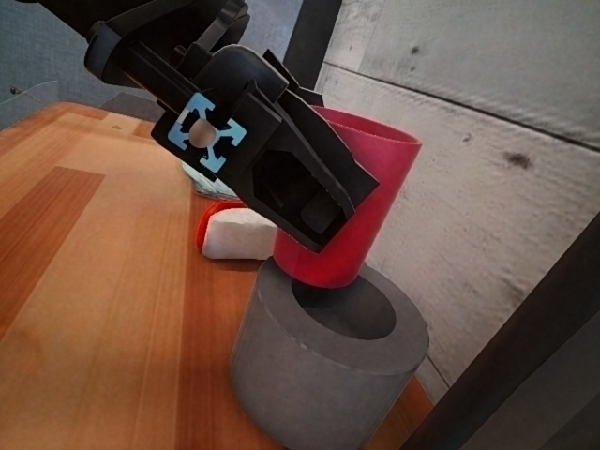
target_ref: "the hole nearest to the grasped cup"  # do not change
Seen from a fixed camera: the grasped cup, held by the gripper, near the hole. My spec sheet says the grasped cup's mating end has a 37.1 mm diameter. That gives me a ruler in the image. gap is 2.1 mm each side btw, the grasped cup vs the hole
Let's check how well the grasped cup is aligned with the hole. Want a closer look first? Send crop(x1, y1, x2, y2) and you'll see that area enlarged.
crop(160, 100, 490, 430)
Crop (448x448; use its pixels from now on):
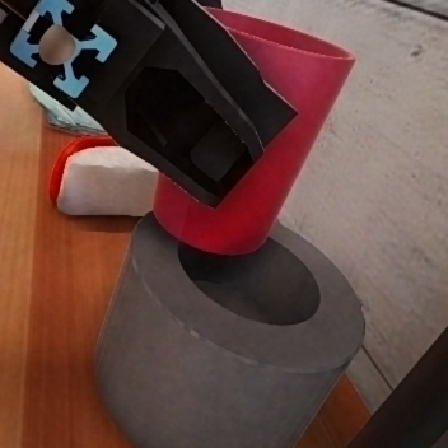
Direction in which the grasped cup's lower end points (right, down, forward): [-0.26, 0.87, 0.42]
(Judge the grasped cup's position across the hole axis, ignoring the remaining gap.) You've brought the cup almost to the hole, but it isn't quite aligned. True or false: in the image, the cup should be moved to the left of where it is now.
False
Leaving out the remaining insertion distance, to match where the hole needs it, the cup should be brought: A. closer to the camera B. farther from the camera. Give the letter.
A
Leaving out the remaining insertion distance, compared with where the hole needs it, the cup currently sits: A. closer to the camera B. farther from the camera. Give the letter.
B
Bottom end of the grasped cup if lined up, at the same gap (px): (255, 253)
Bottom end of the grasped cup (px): (209, 219)
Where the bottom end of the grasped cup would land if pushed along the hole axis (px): (204, 232)
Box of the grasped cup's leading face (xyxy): [151, 189, 265, 257]
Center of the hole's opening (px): (249, 267)
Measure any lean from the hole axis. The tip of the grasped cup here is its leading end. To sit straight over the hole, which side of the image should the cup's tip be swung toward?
Left
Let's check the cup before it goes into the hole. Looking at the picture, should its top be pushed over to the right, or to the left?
Right
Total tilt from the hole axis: 3 degrees
